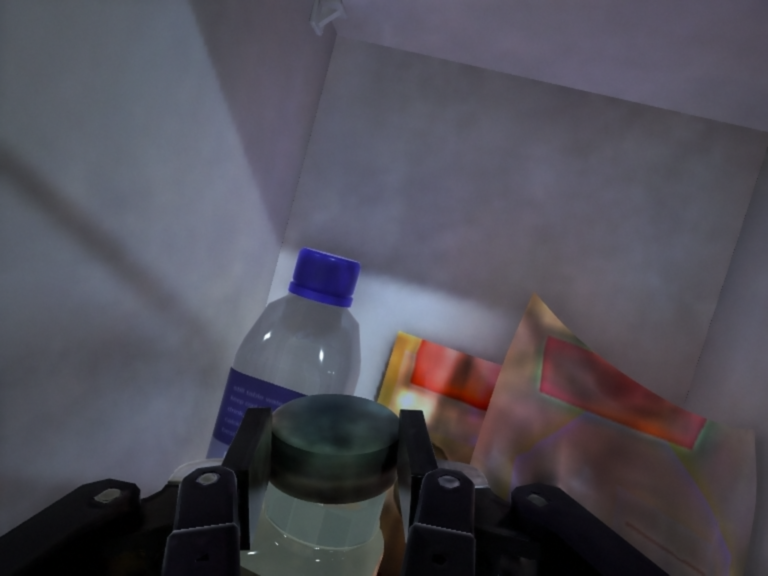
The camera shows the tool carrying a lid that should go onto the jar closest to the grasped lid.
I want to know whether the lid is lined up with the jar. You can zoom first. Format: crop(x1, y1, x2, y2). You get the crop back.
crop(220, 356, 440, 576)
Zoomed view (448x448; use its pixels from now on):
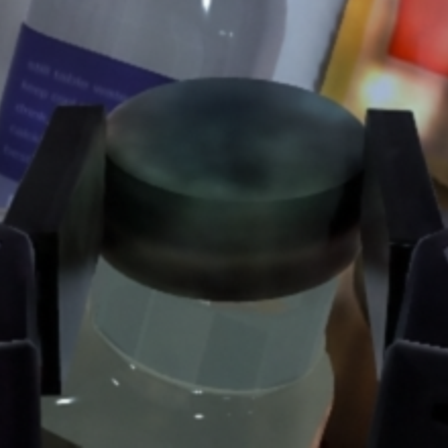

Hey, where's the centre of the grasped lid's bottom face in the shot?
(229, 220)

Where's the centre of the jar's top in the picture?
(224, 250)

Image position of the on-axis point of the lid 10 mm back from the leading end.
(234, 163)

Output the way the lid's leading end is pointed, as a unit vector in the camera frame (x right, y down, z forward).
[-0.10, 0.98, 0.16]

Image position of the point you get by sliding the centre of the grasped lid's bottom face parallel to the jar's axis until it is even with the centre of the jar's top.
(219, 256)

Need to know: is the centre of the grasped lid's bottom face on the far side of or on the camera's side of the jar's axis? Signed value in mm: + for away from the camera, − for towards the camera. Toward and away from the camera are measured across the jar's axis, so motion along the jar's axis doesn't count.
-2.3

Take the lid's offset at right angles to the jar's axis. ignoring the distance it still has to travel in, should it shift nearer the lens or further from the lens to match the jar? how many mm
further from the lens, 2.3 mm

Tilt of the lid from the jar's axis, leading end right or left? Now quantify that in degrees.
10 deg right

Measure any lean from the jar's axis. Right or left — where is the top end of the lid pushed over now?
It is pushed over to the left.

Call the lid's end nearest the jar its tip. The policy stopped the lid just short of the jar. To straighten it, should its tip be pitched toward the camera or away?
Its tip should be pitched toward the camera.

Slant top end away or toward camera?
away
